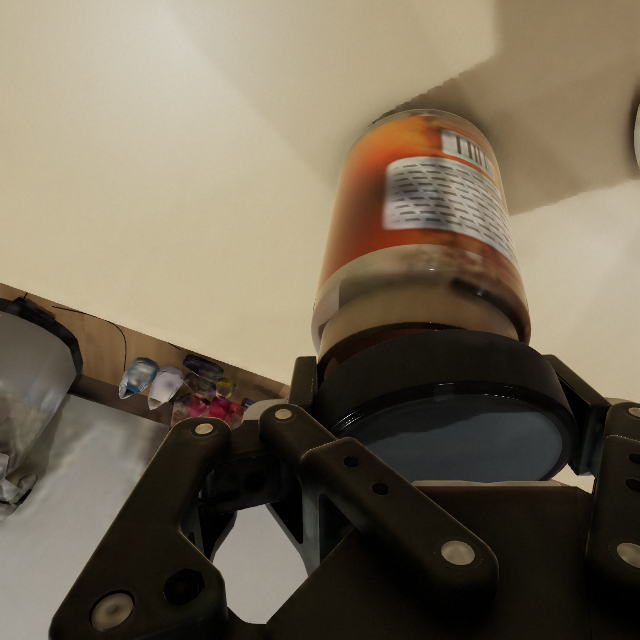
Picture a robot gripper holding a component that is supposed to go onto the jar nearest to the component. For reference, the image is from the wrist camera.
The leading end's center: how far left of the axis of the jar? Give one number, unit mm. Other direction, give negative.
-4.7
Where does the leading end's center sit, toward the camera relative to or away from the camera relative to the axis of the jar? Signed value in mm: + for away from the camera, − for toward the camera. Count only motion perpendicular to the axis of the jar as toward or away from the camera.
-0.4
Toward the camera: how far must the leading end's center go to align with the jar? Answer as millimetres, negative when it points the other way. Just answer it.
-0.4
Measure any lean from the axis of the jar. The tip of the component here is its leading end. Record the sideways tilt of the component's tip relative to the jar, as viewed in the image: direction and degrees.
Left, 8°
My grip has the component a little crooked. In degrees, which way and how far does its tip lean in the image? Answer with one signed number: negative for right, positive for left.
8°
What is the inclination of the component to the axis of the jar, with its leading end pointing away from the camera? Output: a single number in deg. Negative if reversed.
2
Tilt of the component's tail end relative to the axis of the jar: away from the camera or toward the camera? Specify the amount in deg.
Toward, 2°
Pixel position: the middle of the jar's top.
(416, 390)
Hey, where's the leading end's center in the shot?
(431, 411)
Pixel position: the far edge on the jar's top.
(417, 439)
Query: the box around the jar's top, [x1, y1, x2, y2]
[316, 321, 526, 439]
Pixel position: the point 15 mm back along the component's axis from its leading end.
(440, 455)
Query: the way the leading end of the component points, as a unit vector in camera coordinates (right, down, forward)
[0.00, -0.71, 0.71]
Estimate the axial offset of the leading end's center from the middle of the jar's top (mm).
8.1 mm
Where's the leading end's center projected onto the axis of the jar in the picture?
(416, 411)
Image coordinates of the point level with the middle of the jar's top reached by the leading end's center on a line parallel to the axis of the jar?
(431, 389)
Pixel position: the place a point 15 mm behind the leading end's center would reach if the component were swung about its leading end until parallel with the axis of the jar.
(432, 456)
